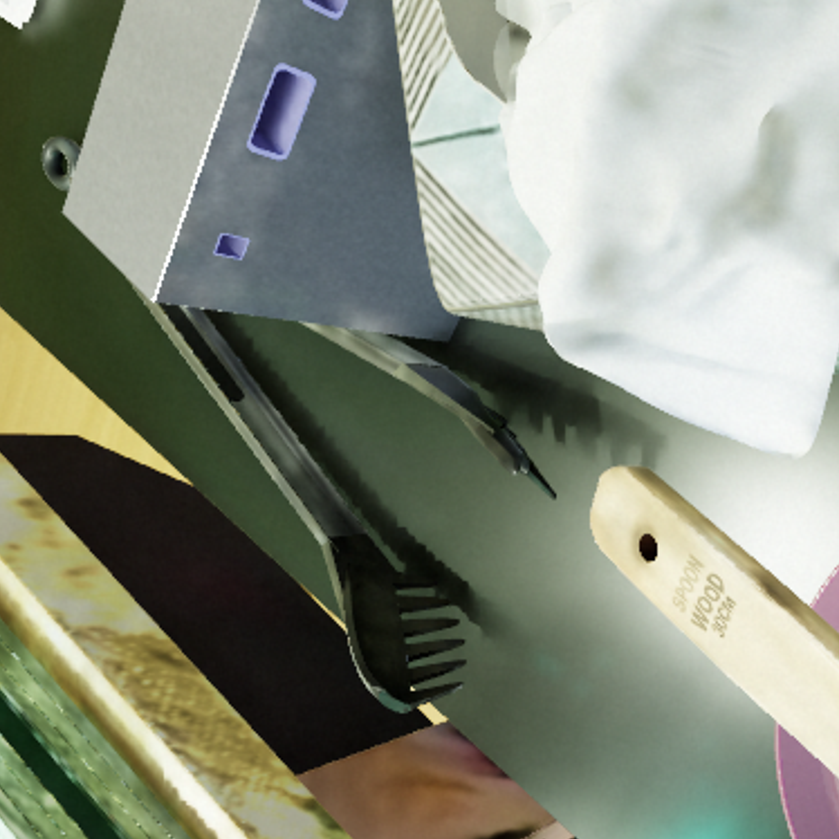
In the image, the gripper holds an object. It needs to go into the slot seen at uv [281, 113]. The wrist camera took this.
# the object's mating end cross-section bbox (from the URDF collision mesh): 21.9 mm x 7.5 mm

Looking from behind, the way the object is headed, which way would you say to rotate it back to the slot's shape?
Clockwise.
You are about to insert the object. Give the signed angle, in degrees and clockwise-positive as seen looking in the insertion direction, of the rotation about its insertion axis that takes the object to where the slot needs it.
+9°
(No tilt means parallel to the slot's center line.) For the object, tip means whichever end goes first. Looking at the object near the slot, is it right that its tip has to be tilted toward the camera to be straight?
Yes
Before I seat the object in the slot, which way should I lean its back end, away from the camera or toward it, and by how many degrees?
Away from the camera, by 15 degrees.
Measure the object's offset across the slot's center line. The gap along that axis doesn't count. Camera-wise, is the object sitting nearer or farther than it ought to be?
nearer
